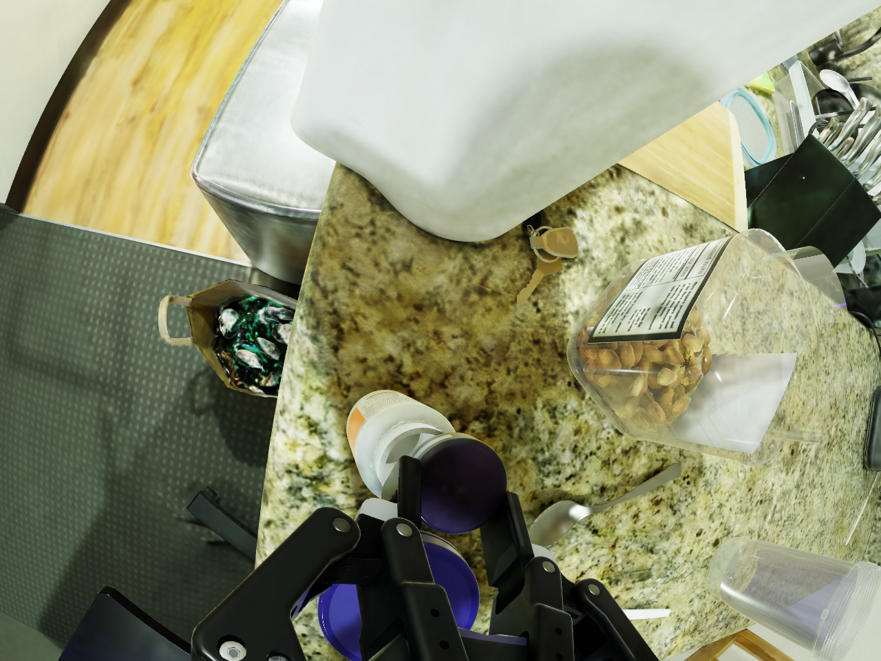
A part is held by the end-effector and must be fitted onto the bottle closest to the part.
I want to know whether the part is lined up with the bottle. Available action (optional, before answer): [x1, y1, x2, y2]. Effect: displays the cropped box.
[300, 390, 510, 600]
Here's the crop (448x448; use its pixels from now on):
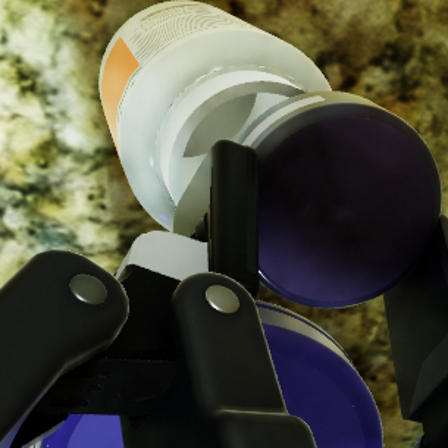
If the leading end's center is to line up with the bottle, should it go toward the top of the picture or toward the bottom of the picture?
up
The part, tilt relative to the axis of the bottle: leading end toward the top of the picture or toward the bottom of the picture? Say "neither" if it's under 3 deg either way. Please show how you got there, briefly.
Leading end at [320, 189]
10 mm back along its center line: [335, 204]
If it were straight, that would be at [337, 204]
The difference has a component of 0.2 px toward the top of the picture
At about 5.08 px/mm, that's 0.2 / 5.08 = 0.0 mm
Its rear end leans asin(0.0 / 10) = 0° that way
=> neither
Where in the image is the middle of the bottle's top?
[259, 169]
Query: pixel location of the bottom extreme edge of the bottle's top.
[260, 254]
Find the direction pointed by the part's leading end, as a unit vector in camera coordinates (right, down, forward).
[-0.25, 0.05, 0.97]
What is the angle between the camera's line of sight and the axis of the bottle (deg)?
20
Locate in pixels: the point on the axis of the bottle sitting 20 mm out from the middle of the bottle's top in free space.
[286, 198]
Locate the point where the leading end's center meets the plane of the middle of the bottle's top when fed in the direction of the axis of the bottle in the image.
[312, 181]
